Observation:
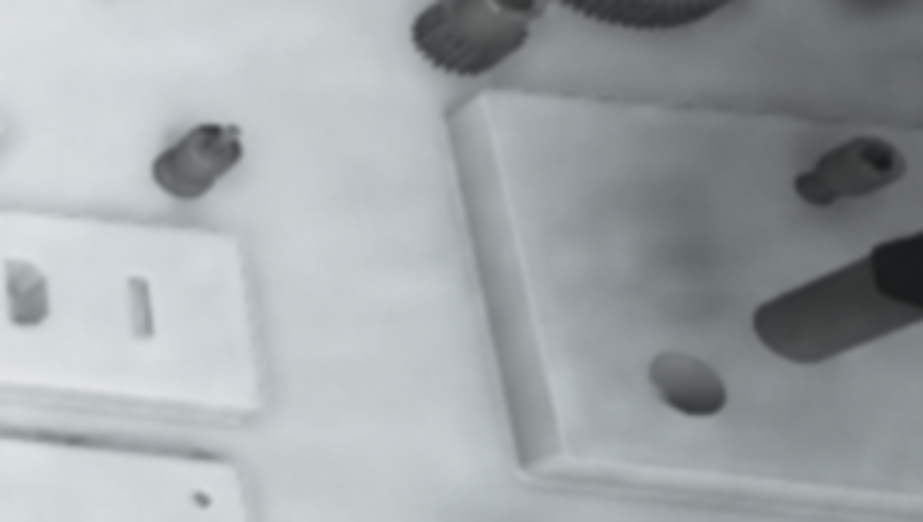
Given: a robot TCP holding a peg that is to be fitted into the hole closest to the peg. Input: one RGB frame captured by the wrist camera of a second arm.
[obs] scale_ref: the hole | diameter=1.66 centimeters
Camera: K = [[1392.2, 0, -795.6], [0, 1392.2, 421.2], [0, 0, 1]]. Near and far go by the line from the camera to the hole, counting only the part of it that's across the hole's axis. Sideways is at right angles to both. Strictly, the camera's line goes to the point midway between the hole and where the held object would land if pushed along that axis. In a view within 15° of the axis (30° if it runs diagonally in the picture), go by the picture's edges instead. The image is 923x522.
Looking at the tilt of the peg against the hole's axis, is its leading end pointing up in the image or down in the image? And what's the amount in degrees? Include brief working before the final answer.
Leading end at (790, 332)
10 mm back along its center line: (837, 312)
If it were straight, that would be at (837, 313)
The difference has a component of 0.8 px up in the image
At about 5.19 px/mm, that's 0.8 / 5.19 = 0.2 mm
Its rear end leans asin(0.2 / 10) = 1° that way, so its leading end points down in the image
Answer: down, 1°
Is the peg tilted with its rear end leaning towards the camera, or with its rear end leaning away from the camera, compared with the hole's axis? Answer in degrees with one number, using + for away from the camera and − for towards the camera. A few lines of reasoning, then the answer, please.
If it were straight, the peg would be seen about 51° from end-on
It's seen about 53° from end-on
Its rear end leans 53 - 51 = 2° away from the camera, so its leading end points towards the camera
Answer: 2
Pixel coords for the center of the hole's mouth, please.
(687, 382)
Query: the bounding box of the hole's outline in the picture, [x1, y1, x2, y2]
[649, 351, 725, 414]
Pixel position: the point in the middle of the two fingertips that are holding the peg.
(915, 262)
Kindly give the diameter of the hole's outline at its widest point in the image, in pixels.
83 px
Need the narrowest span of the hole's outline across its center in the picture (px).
56 px
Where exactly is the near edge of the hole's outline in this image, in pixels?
(658, 394)
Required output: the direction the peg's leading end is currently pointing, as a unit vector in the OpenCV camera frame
[0.02, 0.39, 0.92]
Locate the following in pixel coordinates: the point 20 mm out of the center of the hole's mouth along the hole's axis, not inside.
(772, 348)
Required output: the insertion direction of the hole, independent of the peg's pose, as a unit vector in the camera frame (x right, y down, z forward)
[0.03, 0.36, 0.93]
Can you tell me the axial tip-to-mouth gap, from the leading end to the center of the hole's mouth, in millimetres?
23.9 mm
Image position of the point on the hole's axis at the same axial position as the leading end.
(789, 341)
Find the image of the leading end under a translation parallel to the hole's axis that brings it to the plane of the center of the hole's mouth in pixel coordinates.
(688, 374)
